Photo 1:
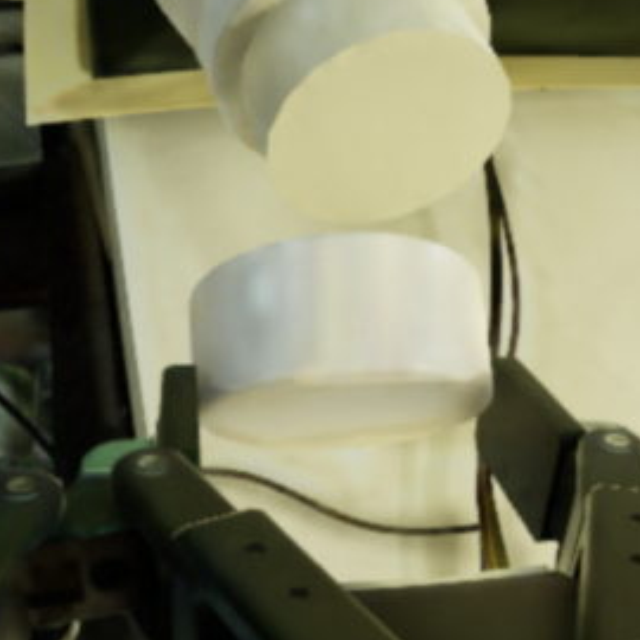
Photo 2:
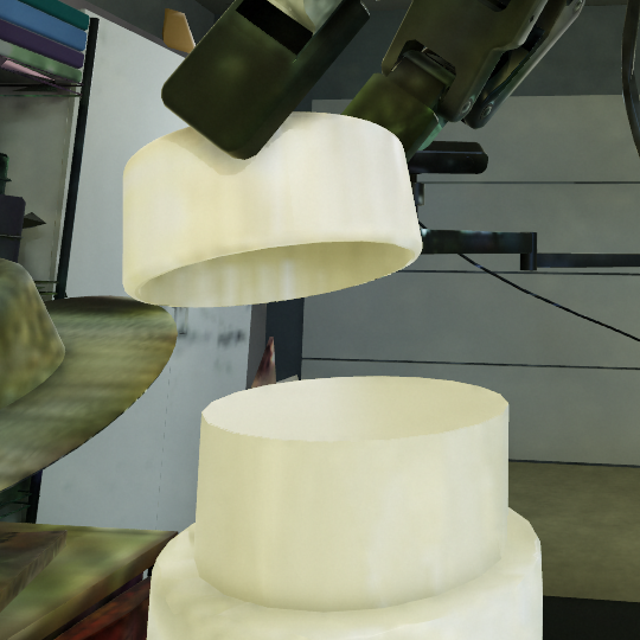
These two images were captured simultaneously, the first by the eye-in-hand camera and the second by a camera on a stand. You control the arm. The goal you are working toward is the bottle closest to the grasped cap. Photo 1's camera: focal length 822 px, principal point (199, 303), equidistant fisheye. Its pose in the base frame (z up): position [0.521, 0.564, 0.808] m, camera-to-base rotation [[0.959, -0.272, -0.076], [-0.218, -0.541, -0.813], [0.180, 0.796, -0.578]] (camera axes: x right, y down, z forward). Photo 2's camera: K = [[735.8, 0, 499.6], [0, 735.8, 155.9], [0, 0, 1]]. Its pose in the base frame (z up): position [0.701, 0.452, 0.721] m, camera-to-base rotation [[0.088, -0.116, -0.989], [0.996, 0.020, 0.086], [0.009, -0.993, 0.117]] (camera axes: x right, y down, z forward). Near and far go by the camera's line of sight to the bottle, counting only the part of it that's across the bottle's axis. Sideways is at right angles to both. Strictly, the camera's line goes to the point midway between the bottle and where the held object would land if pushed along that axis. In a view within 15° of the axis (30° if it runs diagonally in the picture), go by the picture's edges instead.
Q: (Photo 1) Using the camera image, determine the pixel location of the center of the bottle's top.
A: (394, 135)

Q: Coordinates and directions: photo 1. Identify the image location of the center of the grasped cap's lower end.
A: (335, 296)

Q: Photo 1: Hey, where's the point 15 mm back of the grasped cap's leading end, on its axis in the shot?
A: (340, 363)

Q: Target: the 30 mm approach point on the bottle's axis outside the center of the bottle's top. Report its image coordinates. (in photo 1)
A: (445, 242)

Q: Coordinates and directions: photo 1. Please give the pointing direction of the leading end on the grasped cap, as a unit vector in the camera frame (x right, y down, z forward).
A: [-0.01, -0.92, 0.39]

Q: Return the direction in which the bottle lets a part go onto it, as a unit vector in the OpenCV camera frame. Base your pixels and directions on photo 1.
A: [-0.18, -0.80, 0.58]

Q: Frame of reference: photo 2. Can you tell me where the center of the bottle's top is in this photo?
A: (360, 402)

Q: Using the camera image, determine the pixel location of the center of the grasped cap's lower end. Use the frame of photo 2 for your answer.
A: (283, 277)

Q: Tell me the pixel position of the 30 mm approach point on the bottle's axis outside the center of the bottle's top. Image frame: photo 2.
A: (365, 241)

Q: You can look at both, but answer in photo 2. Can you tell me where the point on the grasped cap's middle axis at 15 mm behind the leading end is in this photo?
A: (276, 211)

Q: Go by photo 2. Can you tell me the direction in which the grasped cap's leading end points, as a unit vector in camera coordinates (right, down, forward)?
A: [0.19, 0.93, -0.30]

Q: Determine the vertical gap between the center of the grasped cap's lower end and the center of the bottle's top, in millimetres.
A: 22.0

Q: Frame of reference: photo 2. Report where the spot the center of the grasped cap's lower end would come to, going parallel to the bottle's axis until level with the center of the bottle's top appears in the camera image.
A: (278, 381)

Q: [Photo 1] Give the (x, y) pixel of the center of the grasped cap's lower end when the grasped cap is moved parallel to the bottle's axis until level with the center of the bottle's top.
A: (308, 219)

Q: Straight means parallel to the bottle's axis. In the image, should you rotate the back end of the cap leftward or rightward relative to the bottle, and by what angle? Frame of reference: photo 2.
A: Rightward, 9°

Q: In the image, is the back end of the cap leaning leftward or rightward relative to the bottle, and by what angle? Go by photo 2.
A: Leftward, 9°

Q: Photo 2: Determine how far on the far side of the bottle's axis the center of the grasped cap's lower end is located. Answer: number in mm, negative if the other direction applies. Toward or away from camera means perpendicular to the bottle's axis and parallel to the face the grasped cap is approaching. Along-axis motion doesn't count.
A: 24.0

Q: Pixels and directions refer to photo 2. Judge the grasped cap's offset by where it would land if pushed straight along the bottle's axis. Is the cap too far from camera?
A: Yes

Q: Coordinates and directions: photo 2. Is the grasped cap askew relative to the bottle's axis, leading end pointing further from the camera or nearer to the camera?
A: Nearer

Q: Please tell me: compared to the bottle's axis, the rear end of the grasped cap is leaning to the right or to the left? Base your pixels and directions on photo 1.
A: Left

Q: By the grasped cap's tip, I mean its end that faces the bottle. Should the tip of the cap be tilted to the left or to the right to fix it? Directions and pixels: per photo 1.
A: The tip should be tilted to the left.
